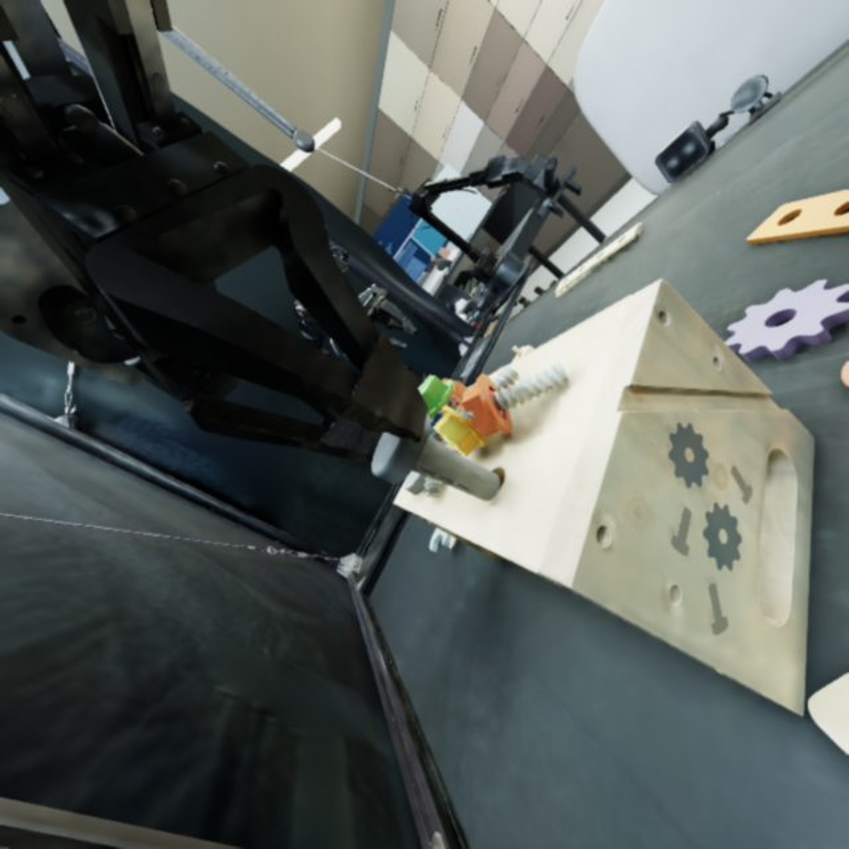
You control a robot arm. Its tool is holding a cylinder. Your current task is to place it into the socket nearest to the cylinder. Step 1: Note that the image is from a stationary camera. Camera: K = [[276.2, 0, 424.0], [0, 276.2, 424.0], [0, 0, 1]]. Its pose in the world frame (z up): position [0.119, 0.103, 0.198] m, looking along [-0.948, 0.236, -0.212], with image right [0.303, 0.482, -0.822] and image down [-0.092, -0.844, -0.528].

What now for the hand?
Tilt the cylinder's back end 4.8 degrees toward the top of the picture and 6.9 degrees away from the viewer, pivoting on its leading end. Shift the cylinder 0.3 cm toward the top of the picture and 0.3 cm away from the viewer. Then guide it straight in.
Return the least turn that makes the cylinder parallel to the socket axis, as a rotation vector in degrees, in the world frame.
[-6, -6, 0]
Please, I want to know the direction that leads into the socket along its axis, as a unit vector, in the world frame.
[0.00, 0.00, -1.00]
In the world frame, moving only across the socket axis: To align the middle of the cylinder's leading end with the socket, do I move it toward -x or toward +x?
-x
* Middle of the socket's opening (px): (493, 481)
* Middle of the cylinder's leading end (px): (489, 487)
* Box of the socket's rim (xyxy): [482, 467, 504, 497]
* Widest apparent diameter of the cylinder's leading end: 30 px
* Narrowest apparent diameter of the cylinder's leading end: 18 px
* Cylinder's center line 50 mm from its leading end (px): (399, 443)
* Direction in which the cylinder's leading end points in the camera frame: [0.83, 0.44, 0.33]
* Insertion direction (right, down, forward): [0.82, 0.53, 0.21]
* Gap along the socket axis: 0.2 cm
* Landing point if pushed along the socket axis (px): (492, 488)
